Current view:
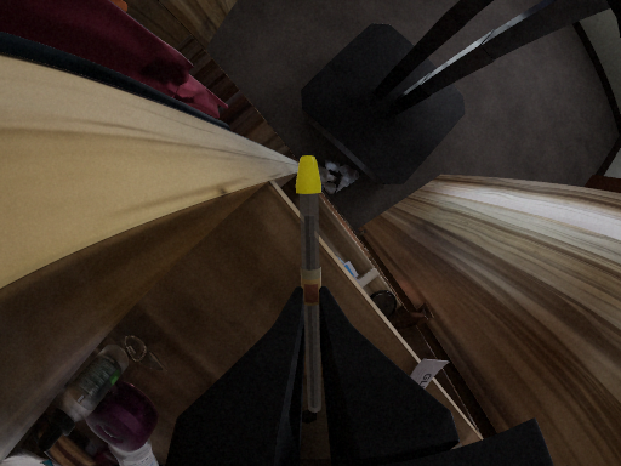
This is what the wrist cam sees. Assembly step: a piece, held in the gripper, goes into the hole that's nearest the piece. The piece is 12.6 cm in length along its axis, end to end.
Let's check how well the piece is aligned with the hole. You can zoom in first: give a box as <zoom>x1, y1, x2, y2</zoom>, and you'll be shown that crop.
<zoom>250, 336, 380, 466</zoom>
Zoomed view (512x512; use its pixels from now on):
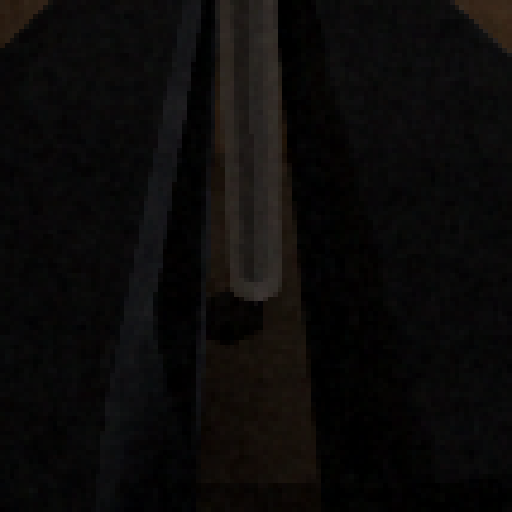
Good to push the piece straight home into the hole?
Not yet. Shift the piece 4 mm left and 4 mm toward the camera. Then guide it straight in.
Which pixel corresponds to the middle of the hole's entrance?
x=228, y=317
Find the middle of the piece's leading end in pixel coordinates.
x=255, y=286
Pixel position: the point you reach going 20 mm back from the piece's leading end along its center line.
x=252, y=191
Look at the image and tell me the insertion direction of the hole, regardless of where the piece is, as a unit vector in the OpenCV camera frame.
[0.04, 0.97, 0.24]
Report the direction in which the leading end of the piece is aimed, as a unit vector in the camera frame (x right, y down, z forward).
[0.03, 0.97, 0.24]
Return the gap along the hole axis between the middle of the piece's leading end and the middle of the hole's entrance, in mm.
1
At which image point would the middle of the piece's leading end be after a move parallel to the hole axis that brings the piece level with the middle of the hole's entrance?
x=255, y=291
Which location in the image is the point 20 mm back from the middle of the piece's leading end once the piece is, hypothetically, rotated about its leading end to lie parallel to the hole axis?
x=250, y=191
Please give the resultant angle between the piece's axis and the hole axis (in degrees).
1
